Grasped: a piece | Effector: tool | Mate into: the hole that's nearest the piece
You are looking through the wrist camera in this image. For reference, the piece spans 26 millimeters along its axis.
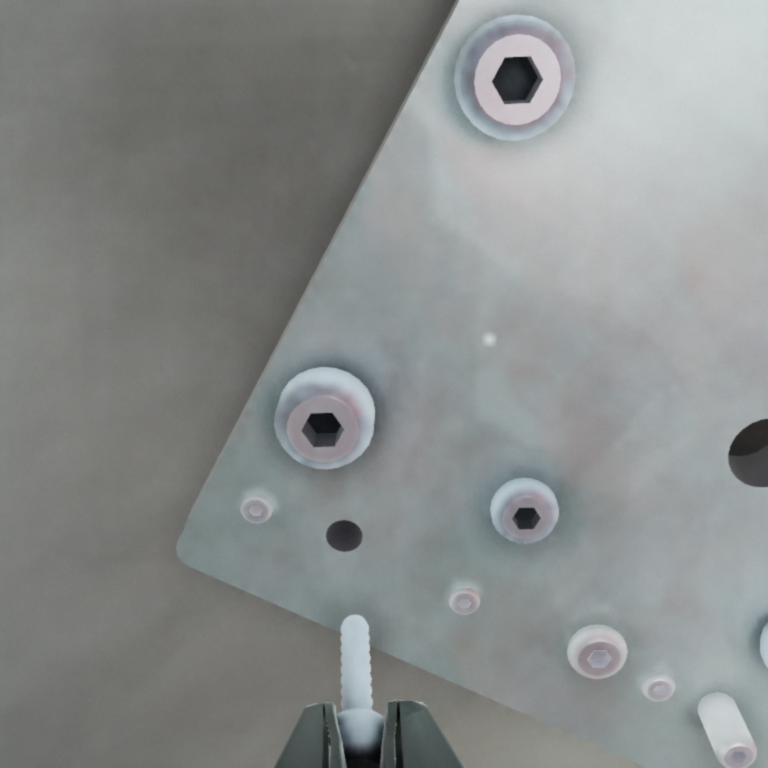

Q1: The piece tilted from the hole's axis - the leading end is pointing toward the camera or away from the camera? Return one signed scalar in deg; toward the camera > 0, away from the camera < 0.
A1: -1
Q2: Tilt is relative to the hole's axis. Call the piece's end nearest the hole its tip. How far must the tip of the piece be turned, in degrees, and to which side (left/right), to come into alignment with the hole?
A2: 4 degrees, right
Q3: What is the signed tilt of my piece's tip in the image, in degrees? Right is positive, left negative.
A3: -4°
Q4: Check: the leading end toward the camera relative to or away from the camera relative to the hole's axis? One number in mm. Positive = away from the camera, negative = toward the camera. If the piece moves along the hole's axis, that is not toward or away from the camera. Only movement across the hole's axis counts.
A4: +7.2
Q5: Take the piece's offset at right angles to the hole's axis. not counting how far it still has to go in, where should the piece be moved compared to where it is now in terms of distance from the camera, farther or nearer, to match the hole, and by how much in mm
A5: nearer, 7.2 mm
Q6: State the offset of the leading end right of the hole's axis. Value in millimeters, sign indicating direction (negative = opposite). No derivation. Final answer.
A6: +2.6
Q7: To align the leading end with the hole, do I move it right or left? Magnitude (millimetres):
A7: left, 2.6 mm
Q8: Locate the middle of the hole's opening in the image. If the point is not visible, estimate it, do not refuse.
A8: [344, 536]
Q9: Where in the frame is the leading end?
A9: [354, 624]
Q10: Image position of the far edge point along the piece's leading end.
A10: [353, 636]
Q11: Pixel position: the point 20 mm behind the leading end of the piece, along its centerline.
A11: [357, 740]
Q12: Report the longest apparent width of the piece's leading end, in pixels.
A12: 28 px
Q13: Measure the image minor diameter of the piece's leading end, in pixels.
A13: 23 px
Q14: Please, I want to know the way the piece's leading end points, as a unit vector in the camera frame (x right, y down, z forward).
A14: [-0.05, -0.38, 0.92]
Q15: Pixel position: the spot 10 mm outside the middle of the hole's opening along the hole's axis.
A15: [339, 578]
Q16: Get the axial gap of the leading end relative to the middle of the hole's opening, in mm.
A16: 9.3 mm
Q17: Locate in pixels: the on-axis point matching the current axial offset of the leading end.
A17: [339, 575]
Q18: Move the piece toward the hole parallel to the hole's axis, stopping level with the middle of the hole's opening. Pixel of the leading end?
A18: [358, 582]
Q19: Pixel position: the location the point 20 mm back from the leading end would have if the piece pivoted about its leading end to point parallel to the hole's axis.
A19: [344, 740]
